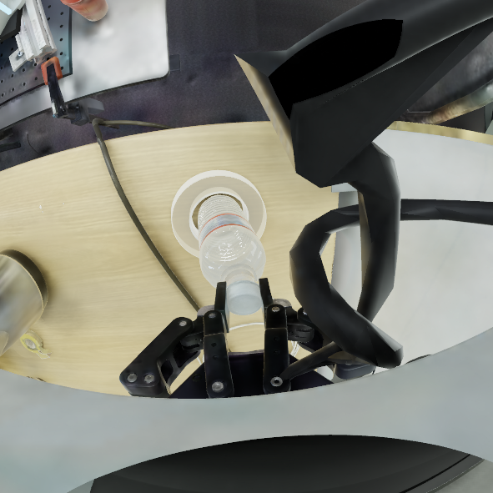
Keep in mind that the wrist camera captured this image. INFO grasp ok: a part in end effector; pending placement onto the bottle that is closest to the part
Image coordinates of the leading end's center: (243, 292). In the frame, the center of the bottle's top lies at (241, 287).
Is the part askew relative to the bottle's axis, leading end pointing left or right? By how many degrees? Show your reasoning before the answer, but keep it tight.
Leading end at (243, 292)
10 mm back along its center line: (244, 303)
If it were straight, that would be at (245, 300)
The difference has a component of 2.3 px left
At about 1.38 px/mm, that's 2.3 / 1.38 = 1.7 mm
Its rear end leans asin(1.7 / 10) = 10° that way, so its leading end points right
Answer: 10° right

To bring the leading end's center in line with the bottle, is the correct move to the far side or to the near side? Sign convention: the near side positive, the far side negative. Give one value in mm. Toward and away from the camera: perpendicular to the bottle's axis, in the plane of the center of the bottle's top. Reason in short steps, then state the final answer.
Leading end at (243, 292), bottle at (241, 287)
Gap along the axis ≈ 10.5 mm
Pushed straight on, it lands at (241, 285)
Its miss has a component of 2.3 px to the near side
Scale that way ≈ 1.03 px/mm
Offset = 2.3 / 1.03 = 2.2 mm
Answer: -2.2

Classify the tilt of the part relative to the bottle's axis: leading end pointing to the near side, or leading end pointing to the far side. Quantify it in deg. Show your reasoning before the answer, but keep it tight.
If it were straight, the part would be seen about 36° from end-on
It's seen about 50° from end-on
Its rear end leans 50 - 36 = 14° to the far side, so its leading end points to the near side
Answer: 14° to the near side

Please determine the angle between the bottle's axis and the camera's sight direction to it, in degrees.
35

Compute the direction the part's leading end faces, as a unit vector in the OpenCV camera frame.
[-0.10, -0.62, 0.78]
